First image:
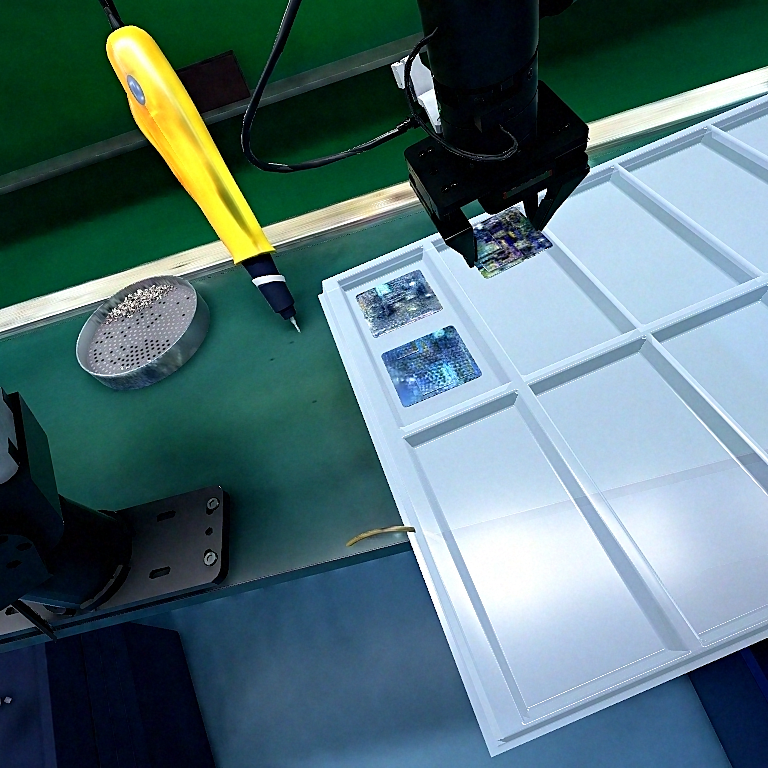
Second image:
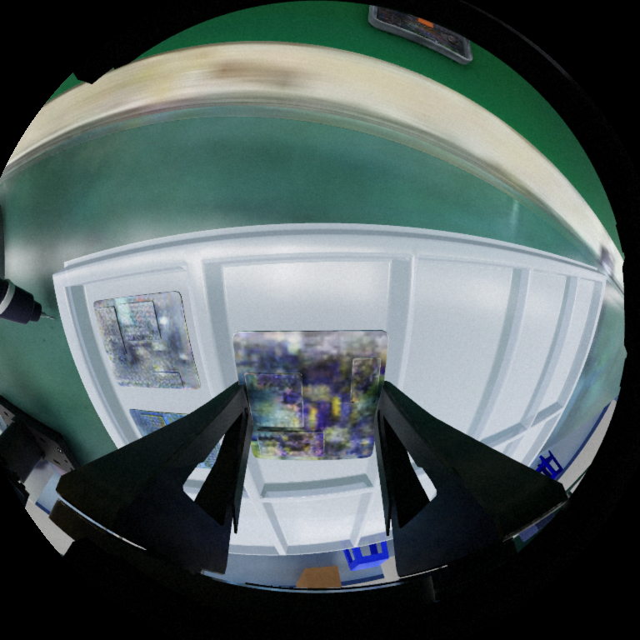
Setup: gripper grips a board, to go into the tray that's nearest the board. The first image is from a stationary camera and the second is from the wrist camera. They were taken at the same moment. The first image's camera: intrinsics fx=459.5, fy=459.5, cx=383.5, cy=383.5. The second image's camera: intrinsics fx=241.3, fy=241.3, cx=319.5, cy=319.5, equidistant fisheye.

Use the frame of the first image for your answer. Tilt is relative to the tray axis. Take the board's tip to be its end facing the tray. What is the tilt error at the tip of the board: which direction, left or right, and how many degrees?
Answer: Right, 6.9°

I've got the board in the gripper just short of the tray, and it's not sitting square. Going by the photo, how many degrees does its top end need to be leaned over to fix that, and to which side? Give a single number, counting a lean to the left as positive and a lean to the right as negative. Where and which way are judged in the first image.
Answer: -6.9°

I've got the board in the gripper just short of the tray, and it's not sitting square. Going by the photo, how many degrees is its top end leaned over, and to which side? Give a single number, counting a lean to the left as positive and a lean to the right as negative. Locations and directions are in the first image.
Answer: 6.9°

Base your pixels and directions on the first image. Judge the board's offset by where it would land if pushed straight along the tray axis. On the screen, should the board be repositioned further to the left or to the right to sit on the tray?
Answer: It should be repositioned further to the right.

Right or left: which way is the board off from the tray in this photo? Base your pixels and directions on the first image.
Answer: It's off to the left.

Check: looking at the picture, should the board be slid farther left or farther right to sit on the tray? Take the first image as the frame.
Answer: Farther right

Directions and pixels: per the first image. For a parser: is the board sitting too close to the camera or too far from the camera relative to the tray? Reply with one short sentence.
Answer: It is too far from the camera.
